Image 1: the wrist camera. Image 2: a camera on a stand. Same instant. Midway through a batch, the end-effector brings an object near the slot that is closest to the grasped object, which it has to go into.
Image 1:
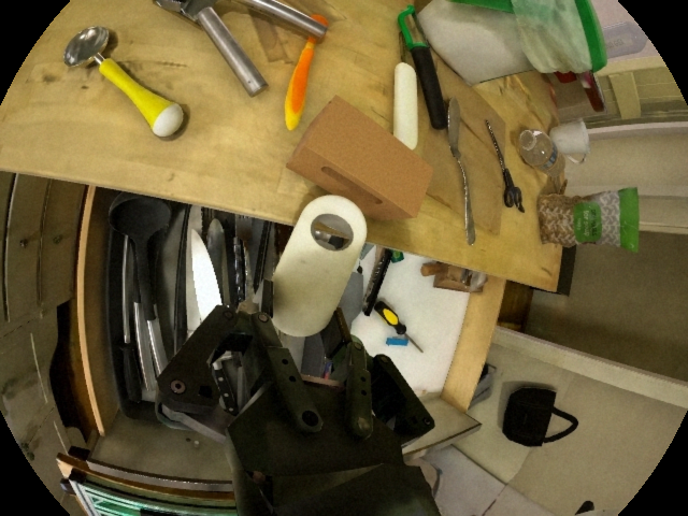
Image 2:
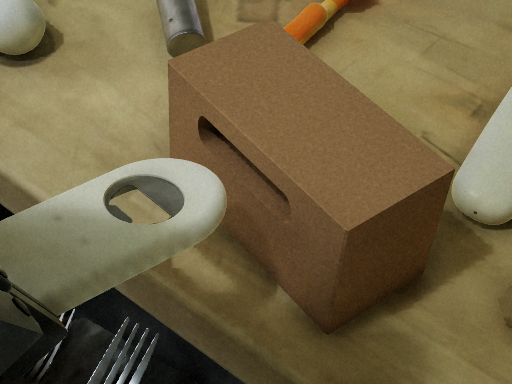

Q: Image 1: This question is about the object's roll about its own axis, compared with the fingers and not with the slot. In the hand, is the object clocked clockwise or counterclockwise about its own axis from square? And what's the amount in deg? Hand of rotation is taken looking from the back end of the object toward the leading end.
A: Counterclockwise, 13 deg

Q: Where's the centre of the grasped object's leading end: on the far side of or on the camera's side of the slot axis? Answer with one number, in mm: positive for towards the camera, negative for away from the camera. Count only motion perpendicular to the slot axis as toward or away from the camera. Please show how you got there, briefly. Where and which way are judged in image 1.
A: Image 1: leading end at x=346, y=198, slot at x=352, y=186
Image 2: leading end at x=213, y=176, slot at x=242, y=168
Let g be the gap along the axis, d the offset away from image 1's camera, and s the offset to the right in image 1
s ≈ 0.1 mm
In image 1 it looks 10.3 mm out along the axis: 0.93 g + 0.36 d = 10.3
In image 2 it looks -2.1 mm across the axis (down is positive): 0.85 d + 0.53 s = -2.1
Solving: g = 12.1 mm, d = -2.5 mm
Answer: 2.5

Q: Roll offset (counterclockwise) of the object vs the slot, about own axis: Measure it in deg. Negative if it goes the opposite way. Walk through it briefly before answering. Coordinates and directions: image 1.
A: Across its leading end, its midline runs from x=336, y=193 to x=357, y=204
Matched to the slot, that would run from x=337, y=193 to x=355, y=204
So it's rolled about 14° counterclockwise
Answer: 14
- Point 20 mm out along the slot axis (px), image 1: x=341, y=209
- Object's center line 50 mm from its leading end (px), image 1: x=318, y=262
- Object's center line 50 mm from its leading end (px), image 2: x=87, y=239
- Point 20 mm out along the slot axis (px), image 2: x=195, y=192
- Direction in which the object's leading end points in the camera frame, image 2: [0.79, -0.41, 0.45]
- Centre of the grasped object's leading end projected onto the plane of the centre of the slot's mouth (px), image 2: x=241, y=162
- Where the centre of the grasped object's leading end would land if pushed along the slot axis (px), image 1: x=353, y=185
